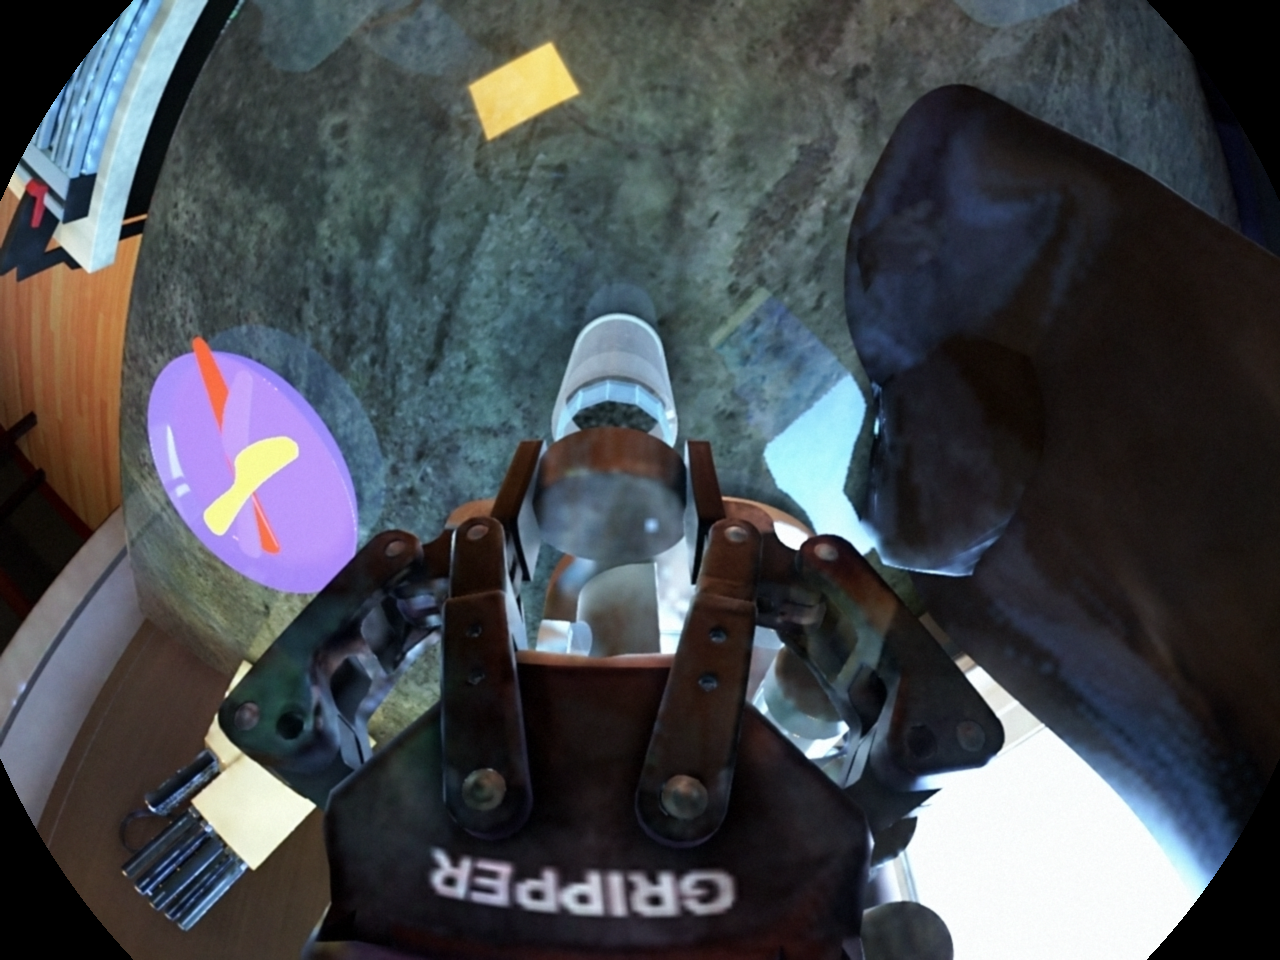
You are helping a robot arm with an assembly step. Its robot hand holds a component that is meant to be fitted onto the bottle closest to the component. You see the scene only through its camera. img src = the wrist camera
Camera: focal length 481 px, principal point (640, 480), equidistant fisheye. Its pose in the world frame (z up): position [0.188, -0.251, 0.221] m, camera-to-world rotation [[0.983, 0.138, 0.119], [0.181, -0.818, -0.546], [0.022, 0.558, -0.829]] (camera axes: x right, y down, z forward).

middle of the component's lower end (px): (612, 478)
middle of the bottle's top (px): (613, 450)
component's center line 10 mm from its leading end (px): (610, 507)
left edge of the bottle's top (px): (554, 447)
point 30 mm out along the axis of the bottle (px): (610, 509)
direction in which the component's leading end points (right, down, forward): [0.00, -0.78, 0.63]
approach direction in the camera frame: [-0.02, -0.56, 0.83]
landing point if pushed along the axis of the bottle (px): (613, 451)
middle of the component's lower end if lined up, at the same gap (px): (611, 477)
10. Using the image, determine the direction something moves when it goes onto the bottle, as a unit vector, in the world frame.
[0.00, 0.00, -1.00]
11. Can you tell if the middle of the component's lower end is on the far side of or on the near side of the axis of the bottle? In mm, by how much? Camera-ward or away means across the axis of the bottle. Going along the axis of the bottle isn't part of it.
far side, 0.4 mm
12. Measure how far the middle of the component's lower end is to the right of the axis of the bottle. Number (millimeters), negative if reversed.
0.1
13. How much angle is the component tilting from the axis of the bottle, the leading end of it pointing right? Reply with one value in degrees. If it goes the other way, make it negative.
0.3
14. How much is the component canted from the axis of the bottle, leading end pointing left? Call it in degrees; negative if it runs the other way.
-0.3
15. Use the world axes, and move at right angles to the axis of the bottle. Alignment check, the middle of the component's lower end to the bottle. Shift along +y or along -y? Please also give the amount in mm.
+y, 0.4 mm
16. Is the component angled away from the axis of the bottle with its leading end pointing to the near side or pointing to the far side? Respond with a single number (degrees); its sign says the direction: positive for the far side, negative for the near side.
-17.2
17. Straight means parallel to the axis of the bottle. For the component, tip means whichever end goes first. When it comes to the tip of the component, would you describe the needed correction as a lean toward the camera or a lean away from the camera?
Away
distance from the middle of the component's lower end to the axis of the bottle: 0.4 mm
